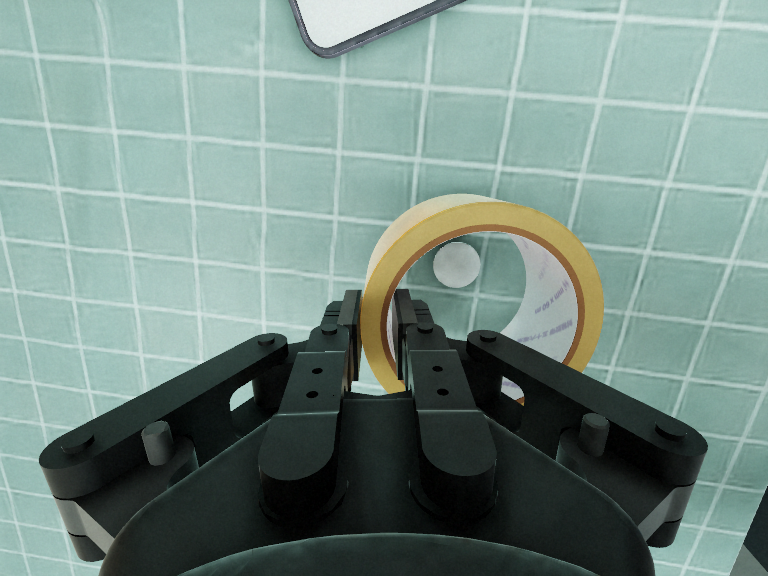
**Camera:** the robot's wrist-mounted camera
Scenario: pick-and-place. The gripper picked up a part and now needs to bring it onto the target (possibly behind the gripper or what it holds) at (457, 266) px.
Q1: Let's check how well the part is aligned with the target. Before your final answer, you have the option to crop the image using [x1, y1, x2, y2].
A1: [320, 160, 570, 410]
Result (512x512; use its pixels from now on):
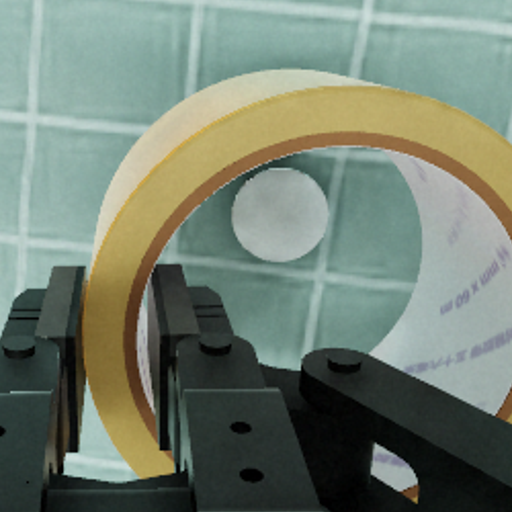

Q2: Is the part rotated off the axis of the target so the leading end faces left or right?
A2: left

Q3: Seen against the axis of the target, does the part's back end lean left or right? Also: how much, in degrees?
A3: right, 6 degrees

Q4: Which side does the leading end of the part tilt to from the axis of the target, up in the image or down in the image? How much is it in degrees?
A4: 0 degrees

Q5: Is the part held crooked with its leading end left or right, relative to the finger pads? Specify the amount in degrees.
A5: right, 1 degree

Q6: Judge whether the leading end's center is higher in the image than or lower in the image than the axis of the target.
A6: lower

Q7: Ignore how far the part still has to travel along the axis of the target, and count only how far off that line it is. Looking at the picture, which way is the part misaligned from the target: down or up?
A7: Down

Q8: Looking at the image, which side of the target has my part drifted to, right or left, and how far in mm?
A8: Left, 3.6 mm

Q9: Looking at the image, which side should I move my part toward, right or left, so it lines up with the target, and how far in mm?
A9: Right, 3.6 mm

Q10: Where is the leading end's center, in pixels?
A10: (278, 258)

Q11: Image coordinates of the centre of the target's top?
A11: (280, 217)

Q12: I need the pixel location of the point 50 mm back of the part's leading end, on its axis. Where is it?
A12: (326, 332)

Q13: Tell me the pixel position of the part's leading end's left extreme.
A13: (94, 258)

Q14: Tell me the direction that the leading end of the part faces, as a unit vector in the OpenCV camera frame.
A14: [0.00, -0.29, 0.96]

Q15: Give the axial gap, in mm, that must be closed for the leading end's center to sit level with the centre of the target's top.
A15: Can't tell exactly when looking along the axis: about 27 to 51 mm. A side view would settle it.

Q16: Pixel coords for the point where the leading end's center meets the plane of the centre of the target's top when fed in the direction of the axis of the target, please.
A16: (268, 225)

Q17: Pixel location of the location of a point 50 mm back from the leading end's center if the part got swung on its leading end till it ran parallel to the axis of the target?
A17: (300, 331)
